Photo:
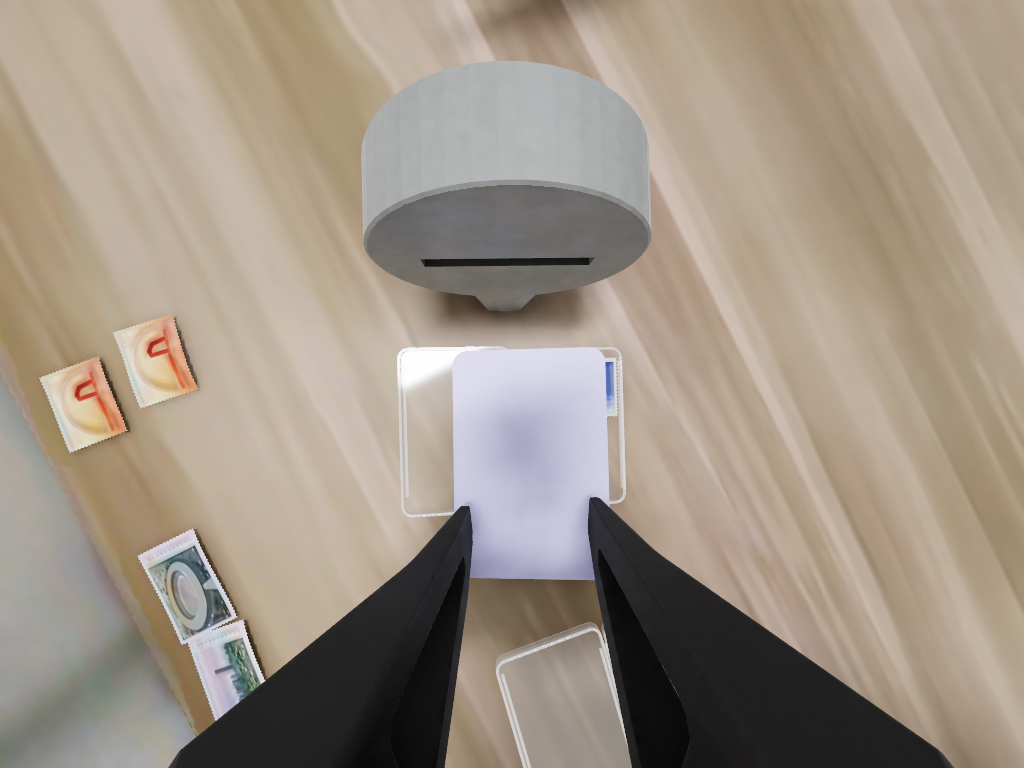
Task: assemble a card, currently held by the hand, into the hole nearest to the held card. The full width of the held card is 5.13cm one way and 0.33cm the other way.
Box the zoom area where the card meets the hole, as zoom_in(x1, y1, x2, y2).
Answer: zoom_in(220, 190, 740, 710)
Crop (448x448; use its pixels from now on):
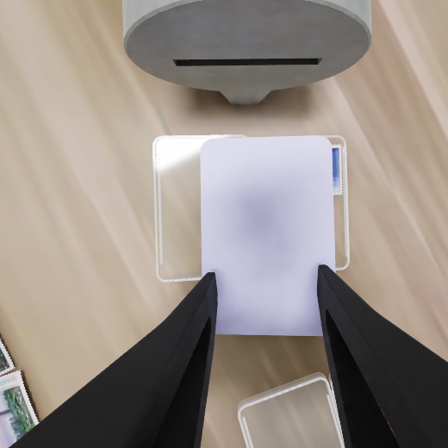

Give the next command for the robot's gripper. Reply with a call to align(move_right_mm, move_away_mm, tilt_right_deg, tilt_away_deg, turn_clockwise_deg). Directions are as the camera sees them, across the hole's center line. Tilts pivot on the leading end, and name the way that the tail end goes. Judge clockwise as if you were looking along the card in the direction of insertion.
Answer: align(-5.6, -6.8, 0, 2, 6)

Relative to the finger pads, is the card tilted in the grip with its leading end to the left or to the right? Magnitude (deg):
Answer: 0 deg
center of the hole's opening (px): (248, 62)
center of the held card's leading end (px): (264, 137)
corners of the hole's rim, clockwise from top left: (172, 59), (322, 58), (318, 64), (176, 66)
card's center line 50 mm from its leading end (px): (267, 265)
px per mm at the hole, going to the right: 2.7
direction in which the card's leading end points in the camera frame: [-0.02, -1.00, 0.04]
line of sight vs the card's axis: 82 deg
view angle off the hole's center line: 70 deg
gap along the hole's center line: 27.6 mm
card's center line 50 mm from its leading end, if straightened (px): (268, 263)
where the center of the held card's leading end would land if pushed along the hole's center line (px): (263, 68)
